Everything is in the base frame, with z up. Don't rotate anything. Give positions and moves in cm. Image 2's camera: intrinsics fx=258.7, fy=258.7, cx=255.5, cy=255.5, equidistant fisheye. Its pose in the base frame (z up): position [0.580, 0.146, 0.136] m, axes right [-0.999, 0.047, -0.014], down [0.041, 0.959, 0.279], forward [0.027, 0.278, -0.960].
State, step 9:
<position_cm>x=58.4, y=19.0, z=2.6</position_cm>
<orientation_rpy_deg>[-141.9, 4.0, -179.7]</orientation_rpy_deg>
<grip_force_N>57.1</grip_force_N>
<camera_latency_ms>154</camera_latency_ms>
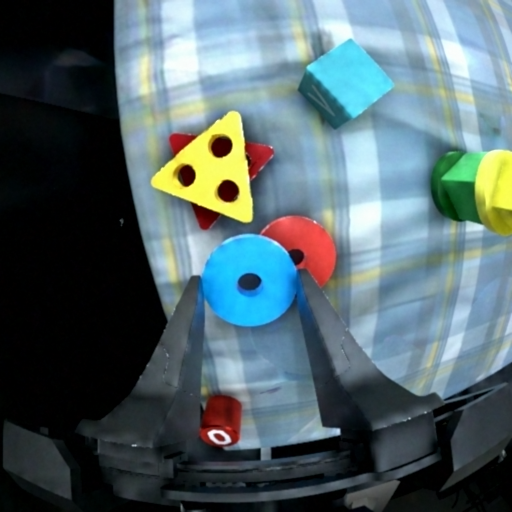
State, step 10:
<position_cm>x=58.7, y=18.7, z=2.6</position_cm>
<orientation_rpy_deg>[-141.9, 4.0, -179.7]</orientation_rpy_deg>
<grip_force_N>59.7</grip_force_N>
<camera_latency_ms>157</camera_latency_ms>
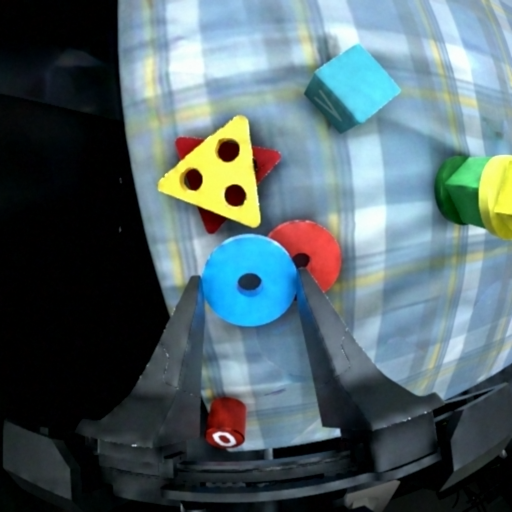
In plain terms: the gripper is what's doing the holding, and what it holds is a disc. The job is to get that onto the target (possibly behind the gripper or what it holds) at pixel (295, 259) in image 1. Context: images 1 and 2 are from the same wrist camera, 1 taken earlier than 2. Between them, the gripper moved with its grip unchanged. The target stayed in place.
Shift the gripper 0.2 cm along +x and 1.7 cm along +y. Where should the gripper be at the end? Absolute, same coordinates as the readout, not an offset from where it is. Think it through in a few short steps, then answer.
Now at x=58.7, y=18.7, z=2.6
Move by x=0.2, y=1.7, z=0.0
x: 58.7 + 0.2 = 58.9
y: 18.7 + 1.7 = 20.4
z: 2.6 + 0.0 = 2.6
Answer: x=58.9, y=20.4, z=2.6

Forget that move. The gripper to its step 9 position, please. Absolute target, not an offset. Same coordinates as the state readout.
x=58.4, y=19.0, z=2.6
